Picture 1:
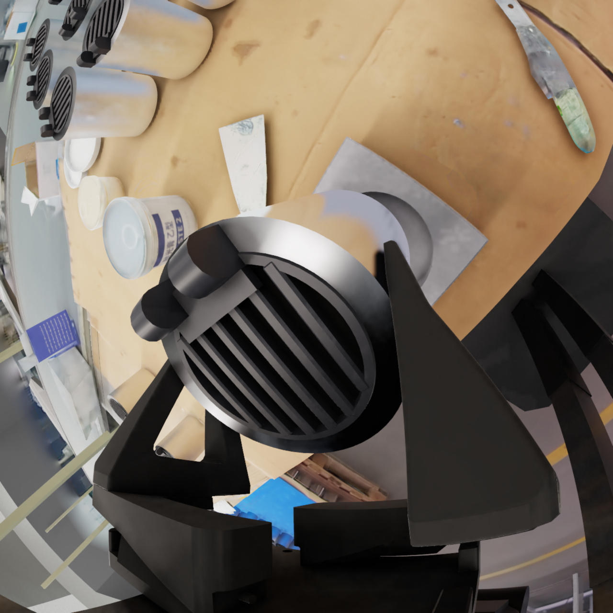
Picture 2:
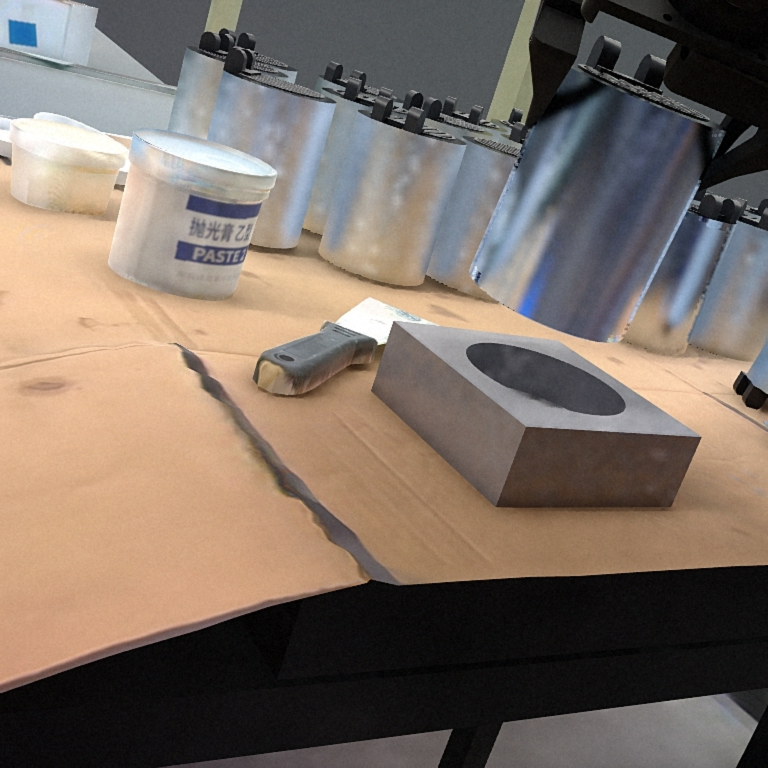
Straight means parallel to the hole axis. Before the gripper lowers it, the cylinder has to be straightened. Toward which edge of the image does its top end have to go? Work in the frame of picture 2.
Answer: Left

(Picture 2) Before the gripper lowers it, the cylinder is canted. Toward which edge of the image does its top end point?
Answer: Right

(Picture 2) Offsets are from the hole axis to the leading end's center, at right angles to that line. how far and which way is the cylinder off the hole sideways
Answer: 12.8 mm left

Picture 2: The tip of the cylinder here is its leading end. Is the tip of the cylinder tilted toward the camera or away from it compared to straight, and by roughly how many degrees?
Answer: Away from the camera, 2°

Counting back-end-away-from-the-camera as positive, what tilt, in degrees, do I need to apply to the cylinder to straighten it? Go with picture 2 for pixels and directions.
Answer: 2 degrees

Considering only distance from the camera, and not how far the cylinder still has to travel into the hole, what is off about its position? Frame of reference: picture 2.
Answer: It is too far from the camera

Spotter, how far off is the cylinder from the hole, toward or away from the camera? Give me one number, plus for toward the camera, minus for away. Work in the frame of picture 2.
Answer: -5.4 mm

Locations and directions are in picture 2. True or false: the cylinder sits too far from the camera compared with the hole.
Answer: True
